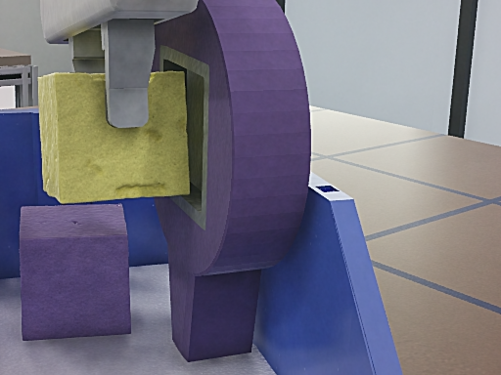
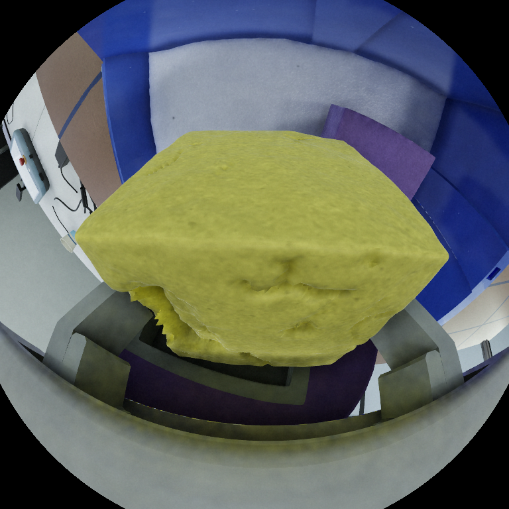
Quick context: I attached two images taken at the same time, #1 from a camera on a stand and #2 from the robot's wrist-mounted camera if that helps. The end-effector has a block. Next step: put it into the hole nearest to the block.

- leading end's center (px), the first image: [171, 131]
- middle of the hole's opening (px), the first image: [181, 132]
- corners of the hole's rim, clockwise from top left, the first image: [163, 57], [204, 76], [201, 215], [162, 179]
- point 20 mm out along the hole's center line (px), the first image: [142, 134]
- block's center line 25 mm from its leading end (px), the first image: [123, 133]
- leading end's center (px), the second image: [258, 299]
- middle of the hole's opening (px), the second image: [229, 298]
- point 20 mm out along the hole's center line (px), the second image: [224, 270]
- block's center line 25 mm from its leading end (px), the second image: [261, 262]
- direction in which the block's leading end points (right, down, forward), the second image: [-0.02, 0.69, 0.72]
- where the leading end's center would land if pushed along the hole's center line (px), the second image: [258, 301]
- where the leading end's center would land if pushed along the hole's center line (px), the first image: [173, 131]
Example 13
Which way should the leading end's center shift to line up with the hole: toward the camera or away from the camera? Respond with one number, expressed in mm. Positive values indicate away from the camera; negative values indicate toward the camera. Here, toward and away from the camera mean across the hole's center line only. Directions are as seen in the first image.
-13
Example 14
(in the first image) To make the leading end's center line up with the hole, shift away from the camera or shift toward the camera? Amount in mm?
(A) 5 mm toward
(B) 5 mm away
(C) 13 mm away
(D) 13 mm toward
D
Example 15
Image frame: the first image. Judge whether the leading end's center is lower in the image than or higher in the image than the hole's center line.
higher
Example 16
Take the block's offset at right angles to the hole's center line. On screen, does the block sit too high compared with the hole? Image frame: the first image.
Yes
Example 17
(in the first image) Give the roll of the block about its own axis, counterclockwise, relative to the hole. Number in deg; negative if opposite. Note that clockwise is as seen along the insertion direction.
10
